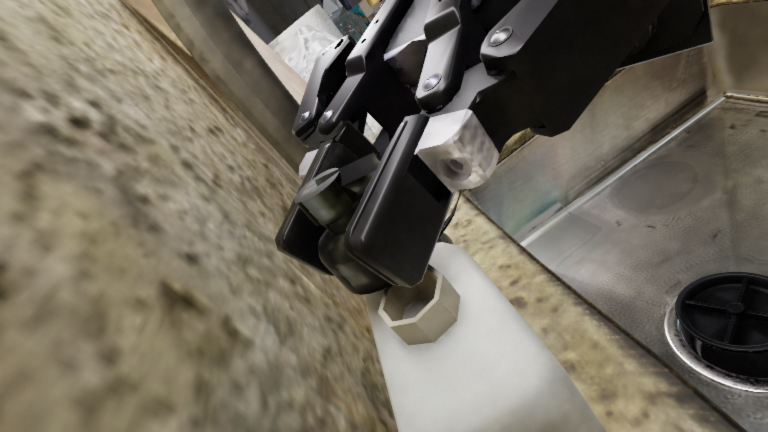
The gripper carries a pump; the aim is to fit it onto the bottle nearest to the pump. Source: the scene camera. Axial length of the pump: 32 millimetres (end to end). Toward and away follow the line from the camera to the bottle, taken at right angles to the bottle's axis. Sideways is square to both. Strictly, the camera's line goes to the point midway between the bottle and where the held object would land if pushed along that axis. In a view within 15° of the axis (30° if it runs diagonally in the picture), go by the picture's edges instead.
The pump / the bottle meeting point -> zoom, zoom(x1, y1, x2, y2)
zoom(210, 130, 470, 390)
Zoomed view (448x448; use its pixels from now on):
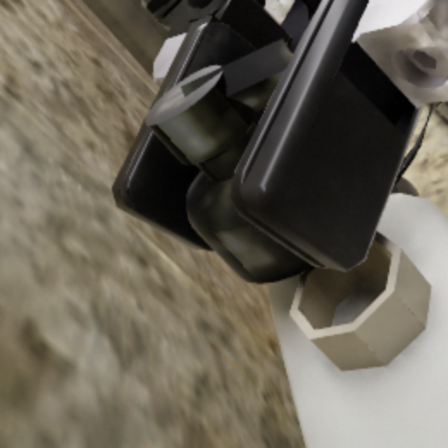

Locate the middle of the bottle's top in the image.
[344, 282]

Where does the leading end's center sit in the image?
[298, 230]

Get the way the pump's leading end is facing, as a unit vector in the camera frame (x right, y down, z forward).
[0.56, 0.71, 0.43]

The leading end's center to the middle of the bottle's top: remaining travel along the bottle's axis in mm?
3.0 mm

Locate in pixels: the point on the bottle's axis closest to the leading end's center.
[333, 269]

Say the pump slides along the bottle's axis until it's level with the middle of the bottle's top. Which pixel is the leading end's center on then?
[308, 241]

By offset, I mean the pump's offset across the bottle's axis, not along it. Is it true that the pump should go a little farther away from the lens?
No

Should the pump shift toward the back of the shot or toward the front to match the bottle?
Toward the front
